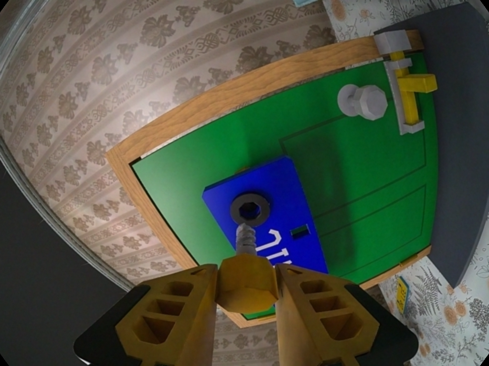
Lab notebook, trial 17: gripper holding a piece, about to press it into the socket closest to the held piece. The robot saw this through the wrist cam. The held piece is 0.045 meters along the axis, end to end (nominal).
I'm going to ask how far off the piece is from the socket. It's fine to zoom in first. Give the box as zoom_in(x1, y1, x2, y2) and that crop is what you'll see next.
zoom_in(200, 190, 310, 300)
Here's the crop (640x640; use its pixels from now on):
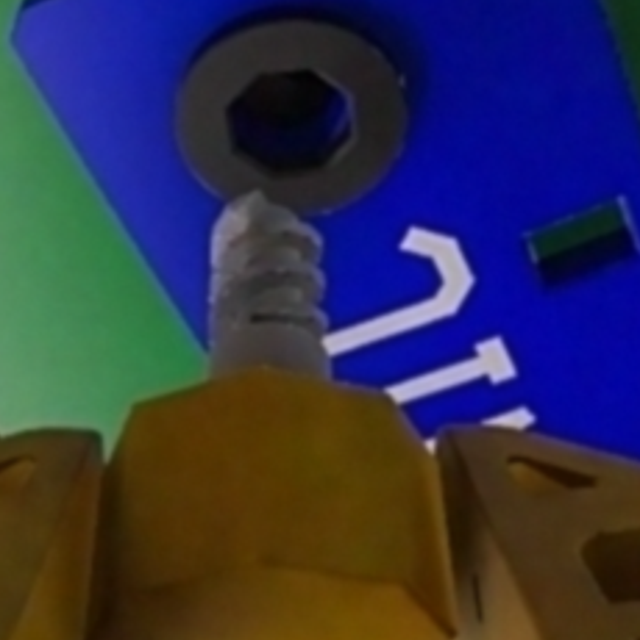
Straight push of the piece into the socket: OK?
No. Tilt the piece's rear end 6 degrees toward the viewer, pivoting on its leading end. Move the piece 2.7 mm to the right and 3.2 mm toward the viewer. Then push it straight in.
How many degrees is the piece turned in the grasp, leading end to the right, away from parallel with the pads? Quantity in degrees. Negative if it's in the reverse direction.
0
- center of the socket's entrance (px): x=291, y=124
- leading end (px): x=266, y=225
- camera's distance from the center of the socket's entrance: 12.3 cm
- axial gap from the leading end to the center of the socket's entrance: 12.9 mm
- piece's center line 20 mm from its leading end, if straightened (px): x=267, y=369
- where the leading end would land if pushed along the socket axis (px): x=266, y=151
